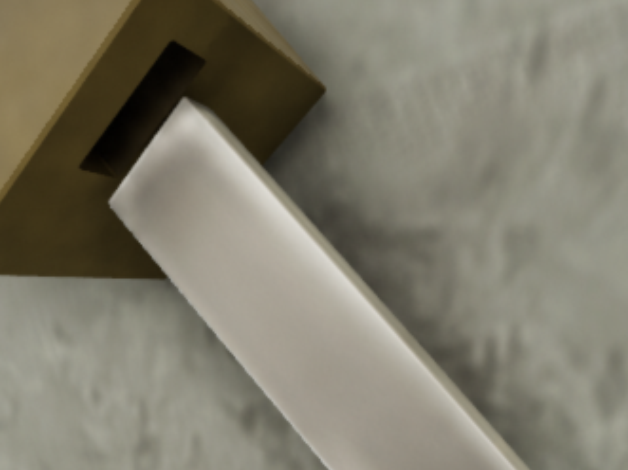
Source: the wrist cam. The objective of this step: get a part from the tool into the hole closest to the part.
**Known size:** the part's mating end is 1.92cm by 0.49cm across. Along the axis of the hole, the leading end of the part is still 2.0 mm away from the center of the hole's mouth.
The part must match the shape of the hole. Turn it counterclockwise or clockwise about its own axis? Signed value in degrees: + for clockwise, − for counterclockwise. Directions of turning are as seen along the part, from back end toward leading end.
0

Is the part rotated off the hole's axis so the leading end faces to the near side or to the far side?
Far side

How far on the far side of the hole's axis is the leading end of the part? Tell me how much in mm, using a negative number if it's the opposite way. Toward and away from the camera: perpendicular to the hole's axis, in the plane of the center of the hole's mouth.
+5

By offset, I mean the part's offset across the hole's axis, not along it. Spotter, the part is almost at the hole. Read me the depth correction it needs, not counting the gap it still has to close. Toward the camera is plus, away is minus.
+5 mm
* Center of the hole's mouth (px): (142, 114)
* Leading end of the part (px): (156, 154)
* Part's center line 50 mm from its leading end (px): (392, 428)
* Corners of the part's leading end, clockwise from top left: (182, 91), (209, 105), (133, 208), (104, 201)
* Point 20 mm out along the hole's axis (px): (243, 233)
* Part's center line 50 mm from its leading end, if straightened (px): (392, 429)
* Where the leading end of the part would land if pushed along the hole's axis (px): (147, 143)
